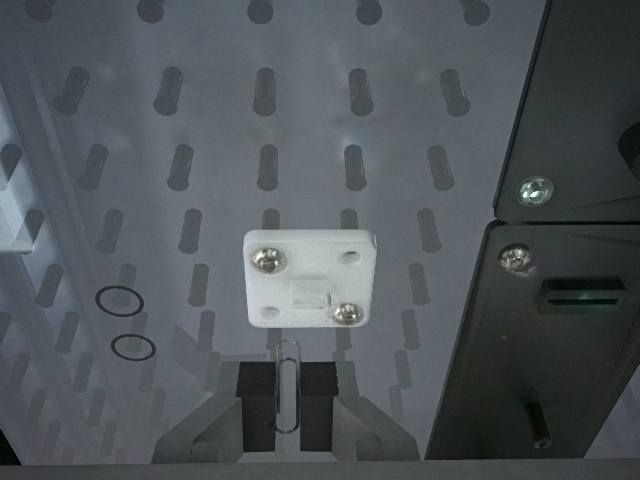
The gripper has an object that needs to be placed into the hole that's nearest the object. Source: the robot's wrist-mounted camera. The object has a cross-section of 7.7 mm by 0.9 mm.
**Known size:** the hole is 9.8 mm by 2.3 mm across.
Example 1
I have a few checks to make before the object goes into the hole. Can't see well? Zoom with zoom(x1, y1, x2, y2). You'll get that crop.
zoom(180, 260, 360, 440)
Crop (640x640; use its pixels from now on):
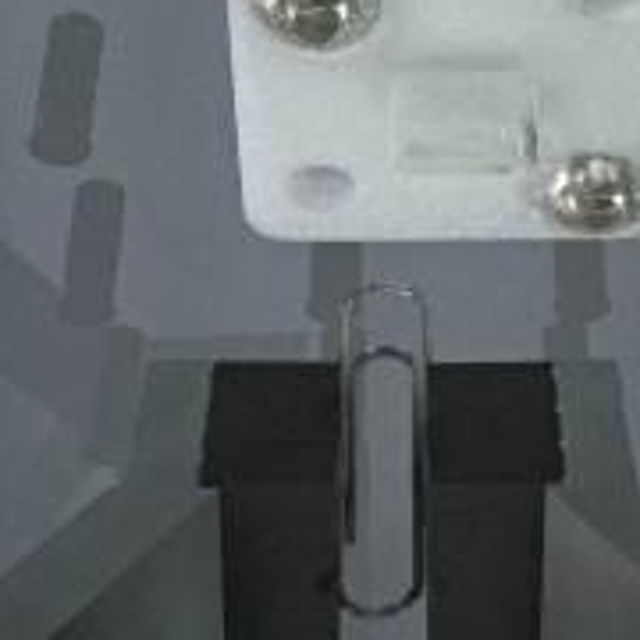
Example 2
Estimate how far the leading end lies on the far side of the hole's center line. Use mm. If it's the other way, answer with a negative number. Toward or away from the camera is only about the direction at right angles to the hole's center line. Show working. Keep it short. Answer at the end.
Leading end at (385, 282), hole at (464, 150)
Gap along the axis ≈ 12.7 mm
Pushed straight in, it lands at (386, 166)
Its miss has a component of 14.6 px further from the camera
Scale that way ≈ 7.56 px/mm
Offset = 14.6 / 7.56 = 1.9 mm
Final answer: 1.9
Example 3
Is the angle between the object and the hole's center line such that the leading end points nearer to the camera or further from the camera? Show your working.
If it were straight, the object would be seen about 52° from end-on
It's seen about 43° from end-on
Its back end leans 52 - 43 = 9° nearer to the camera, so its leading end points further from the camera
Final answer: Further
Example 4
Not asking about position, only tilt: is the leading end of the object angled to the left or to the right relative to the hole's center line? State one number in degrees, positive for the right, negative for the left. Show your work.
Leading end at (385, 282)
30 mm back along its center line: (384, 567)
If it were straight, that would be at (382, 607)
The difference has a component of 2.3 px to the right
At about 13.66 px/mm, that's 2.3 / 13.66 = 0.2 mm
Its back end leans asin(0.2 / 30) = 0° that way
Final answer: 0
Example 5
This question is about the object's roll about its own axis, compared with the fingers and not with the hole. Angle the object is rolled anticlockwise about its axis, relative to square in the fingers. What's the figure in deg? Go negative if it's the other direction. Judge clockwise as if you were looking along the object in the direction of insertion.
1
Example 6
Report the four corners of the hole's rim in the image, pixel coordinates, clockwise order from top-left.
(408, 142), (520, 141), (520, 158), (408, 159)
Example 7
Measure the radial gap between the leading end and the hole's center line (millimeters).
7.0
